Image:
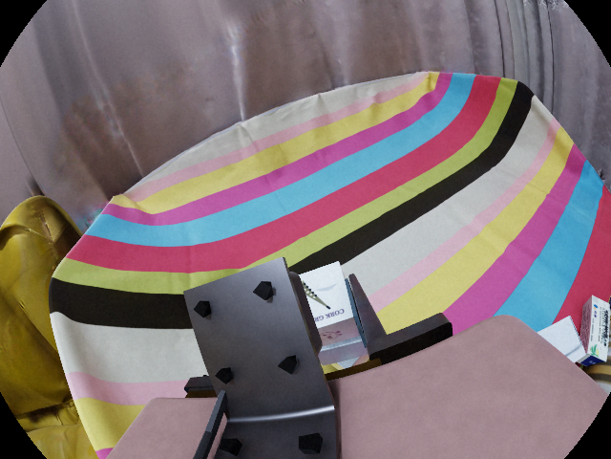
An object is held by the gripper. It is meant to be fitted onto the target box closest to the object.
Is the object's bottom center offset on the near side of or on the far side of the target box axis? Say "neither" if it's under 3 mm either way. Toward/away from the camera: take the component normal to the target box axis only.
neither
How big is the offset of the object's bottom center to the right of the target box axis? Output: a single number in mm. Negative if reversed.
-1
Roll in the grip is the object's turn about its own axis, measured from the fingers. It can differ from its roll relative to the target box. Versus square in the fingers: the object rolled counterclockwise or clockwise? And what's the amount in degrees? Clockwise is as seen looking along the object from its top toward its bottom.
0°
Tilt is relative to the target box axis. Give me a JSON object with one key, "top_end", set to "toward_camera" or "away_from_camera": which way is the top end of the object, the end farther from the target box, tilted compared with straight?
{"top_end": "toward_camera"}
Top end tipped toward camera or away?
toward
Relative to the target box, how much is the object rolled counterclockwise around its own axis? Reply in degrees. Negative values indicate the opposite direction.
1
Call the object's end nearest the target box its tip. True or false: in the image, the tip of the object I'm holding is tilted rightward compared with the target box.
True
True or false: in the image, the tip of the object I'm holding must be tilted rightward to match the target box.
False
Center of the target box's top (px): (333, 320)
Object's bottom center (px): (331, 318)
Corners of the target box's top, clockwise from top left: (304, 303), (352, 290), (366, 339), (311, 353)
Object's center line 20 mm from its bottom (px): (324, 308)
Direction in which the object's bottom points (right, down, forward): [0.33, 0.63, 0.70]
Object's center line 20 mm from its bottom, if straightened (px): (326, 304)
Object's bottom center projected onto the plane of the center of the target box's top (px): (332, 321)
